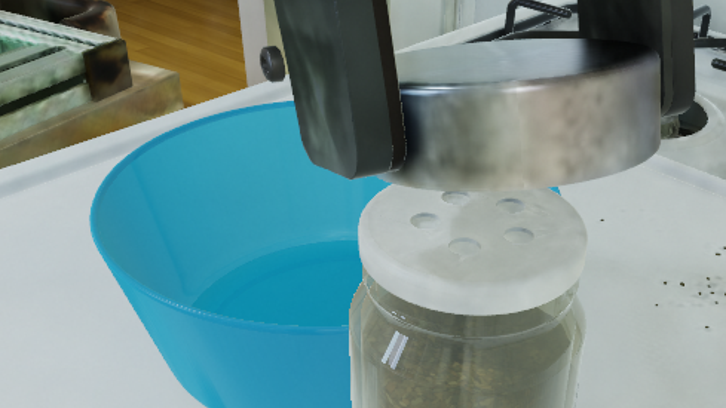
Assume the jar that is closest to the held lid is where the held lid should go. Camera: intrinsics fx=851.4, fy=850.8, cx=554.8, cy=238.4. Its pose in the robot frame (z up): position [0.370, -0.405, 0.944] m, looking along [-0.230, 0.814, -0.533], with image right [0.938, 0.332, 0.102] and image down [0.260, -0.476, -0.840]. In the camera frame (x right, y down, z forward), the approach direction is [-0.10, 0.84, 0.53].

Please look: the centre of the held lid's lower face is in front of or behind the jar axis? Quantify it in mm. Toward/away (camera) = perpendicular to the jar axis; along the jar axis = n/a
In front, 7.1 mm
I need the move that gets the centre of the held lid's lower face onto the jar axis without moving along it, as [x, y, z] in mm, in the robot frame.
[-7.4, 4.7, 0.0]
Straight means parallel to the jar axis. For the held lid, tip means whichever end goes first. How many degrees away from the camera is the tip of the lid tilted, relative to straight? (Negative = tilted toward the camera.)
-13°
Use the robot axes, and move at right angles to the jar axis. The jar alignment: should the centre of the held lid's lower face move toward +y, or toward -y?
+y
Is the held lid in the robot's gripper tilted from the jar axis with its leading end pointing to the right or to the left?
Right
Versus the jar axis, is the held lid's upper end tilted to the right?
No
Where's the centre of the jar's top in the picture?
[475, 220]
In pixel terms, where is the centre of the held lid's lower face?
[512, 151]
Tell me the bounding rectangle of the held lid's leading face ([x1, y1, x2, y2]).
[363, 119, 660, 194]
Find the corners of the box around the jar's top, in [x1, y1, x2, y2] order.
[359, 166, 588, 287]
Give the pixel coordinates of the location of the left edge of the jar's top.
[359, 211]
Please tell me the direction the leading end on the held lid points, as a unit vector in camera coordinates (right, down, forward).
[0.05, 0.94, 0.34]
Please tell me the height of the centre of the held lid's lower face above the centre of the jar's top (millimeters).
17.1 mm
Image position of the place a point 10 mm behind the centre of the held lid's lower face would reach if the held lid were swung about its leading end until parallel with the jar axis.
[518, 89]
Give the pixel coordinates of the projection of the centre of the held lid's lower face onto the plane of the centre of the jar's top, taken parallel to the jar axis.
[504, 245]
